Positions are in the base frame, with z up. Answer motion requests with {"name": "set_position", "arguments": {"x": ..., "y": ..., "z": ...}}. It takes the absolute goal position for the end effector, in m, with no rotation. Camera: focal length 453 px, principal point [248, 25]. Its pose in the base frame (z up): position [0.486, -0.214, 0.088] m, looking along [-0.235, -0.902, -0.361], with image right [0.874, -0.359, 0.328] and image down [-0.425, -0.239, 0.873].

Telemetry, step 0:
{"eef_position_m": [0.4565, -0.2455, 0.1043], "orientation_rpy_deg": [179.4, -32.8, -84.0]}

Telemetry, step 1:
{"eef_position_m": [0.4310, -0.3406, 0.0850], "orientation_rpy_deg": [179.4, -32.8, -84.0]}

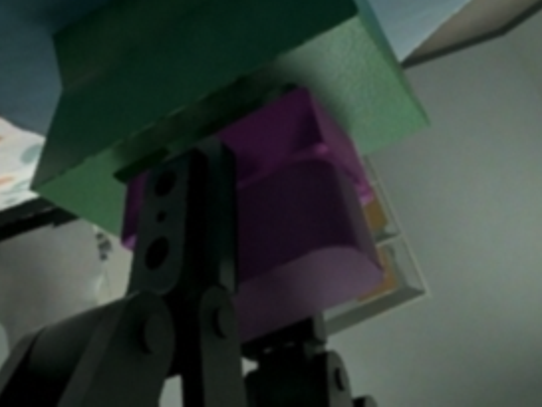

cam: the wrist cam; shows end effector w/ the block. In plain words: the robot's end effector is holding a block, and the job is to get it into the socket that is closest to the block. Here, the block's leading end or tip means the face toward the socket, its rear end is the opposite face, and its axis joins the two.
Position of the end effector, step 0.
[0.4565, -0.2455, 0.1043]
